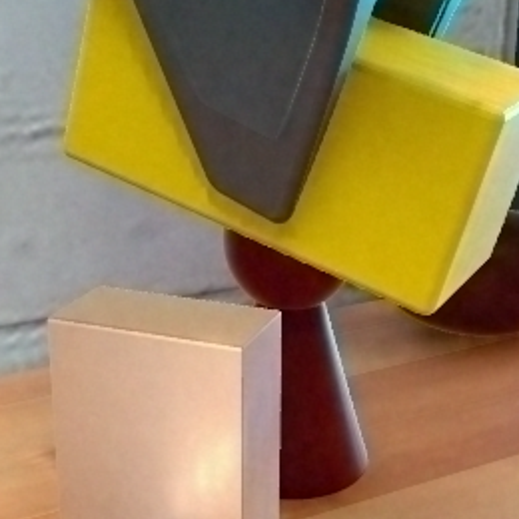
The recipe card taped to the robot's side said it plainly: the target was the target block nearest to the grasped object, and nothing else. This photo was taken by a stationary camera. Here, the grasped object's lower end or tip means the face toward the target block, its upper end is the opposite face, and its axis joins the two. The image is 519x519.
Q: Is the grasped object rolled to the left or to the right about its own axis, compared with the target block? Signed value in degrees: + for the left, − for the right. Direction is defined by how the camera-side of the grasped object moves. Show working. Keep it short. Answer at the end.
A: Across its lower end, its midline runs from (112, 137) to (461, 289)
Matched to the target block, that would run from (101, 141) to (467, 281)
So it's rolled about 6° to the left
=> 6
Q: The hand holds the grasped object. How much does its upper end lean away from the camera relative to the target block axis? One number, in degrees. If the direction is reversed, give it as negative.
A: -8
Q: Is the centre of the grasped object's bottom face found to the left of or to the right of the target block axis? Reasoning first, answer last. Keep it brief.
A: Lower end at (275, 208), target block at (162, 313)
Gap along the axis ≈ 11.5 mm
Pushed straight on, it lands at (274, 282)
Its miss has a component of 112.0 px to the right
Scale that way ≈ 6.85 px/mm
Offset = 112.0 / 6.85 = 16.4 mm
=> right
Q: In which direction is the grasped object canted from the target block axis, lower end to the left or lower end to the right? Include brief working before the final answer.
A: Lower end at (275, 208)
10 mm back along its center line: (293, 146)
If it were straight, that would be at (276, 141)
The difference has a component of 16.3 px to the right
At about 6.91 px/mm, that's 16.3 / 6.91 = 2.4 mm
Its upper end leans asin(2.4 / 10) = 14° that way, so its lower end points to the left
=> left
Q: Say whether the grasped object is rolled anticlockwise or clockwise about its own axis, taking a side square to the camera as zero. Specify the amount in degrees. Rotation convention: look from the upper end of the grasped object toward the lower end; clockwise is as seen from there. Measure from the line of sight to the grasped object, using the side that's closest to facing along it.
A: clockwise, 21 deg
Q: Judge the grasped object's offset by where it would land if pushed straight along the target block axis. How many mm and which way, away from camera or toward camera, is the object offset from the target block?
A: 13.6 mm away from the camera.
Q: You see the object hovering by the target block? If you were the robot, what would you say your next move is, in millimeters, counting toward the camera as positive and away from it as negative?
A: +13.6 mm
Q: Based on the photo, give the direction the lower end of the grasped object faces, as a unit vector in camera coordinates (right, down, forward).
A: [-0.23, 0.87, 0.44]
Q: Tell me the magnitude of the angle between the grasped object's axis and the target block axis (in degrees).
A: 16 deg
